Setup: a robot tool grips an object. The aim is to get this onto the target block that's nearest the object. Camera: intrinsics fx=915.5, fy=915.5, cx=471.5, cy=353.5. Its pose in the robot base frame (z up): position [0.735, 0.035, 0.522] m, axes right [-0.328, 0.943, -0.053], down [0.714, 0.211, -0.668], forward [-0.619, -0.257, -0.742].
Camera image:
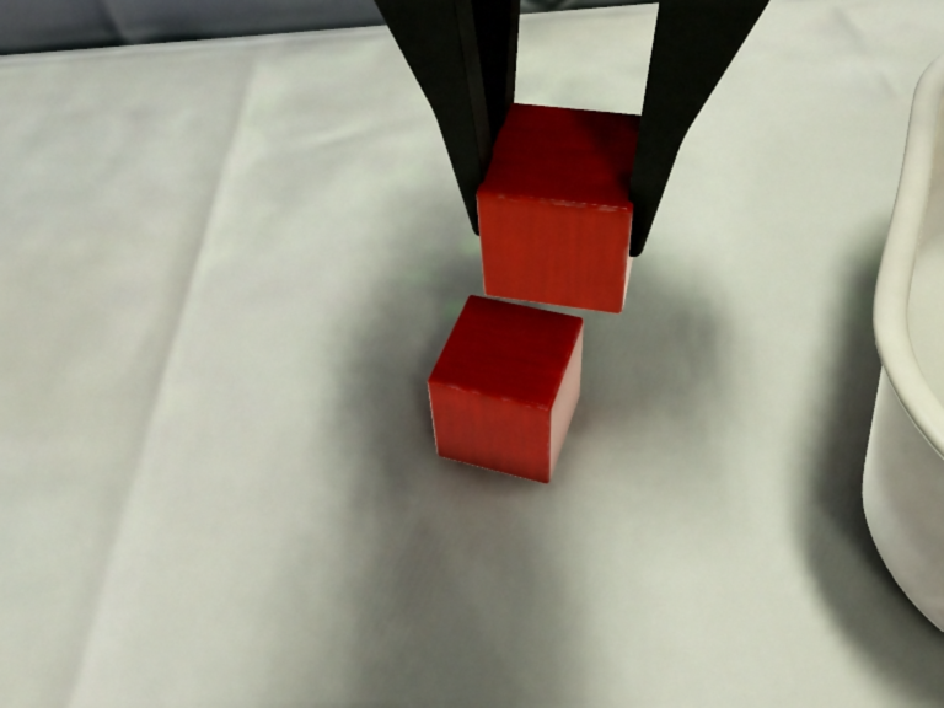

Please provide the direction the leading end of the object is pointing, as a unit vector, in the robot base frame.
[-0.05, 0.00, -1.00]

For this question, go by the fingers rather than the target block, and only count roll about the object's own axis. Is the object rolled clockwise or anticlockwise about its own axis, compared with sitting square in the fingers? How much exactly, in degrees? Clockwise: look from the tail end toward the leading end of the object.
anticlockwise, 1 degree

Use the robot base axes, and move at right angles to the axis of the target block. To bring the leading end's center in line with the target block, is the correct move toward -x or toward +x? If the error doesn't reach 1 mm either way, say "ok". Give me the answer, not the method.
+x

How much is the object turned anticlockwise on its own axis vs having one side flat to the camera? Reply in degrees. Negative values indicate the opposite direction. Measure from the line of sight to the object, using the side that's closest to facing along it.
-10

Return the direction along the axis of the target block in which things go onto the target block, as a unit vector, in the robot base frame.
[0.00, 0.00, -1.00]

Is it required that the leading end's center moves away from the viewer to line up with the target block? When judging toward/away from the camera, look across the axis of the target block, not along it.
no

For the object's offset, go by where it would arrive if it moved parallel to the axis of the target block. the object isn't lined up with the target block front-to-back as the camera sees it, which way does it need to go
forward, toward the camera

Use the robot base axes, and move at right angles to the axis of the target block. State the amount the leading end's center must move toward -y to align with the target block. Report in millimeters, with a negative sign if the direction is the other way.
10.4

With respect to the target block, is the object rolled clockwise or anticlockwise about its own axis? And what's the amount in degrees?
anticlockwise, 5 degrees

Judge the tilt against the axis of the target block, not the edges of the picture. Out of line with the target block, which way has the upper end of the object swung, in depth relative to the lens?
Toward the lens

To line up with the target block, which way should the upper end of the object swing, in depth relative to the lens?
Away from the lens

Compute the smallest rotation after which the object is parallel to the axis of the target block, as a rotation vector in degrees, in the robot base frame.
[0, -3, 0]

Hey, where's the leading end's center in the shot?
(564, 257)

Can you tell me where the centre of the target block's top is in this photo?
(507, 347)

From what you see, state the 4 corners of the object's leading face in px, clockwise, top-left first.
(512, 205), (640, 220), (621, 316), (483, 297)

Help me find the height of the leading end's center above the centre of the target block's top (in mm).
20.6 mm

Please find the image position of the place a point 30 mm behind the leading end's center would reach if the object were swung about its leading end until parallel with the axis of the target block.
(567, 151)

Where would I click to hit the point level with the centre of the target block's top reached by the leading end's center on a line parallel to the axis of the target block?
(562, 319)
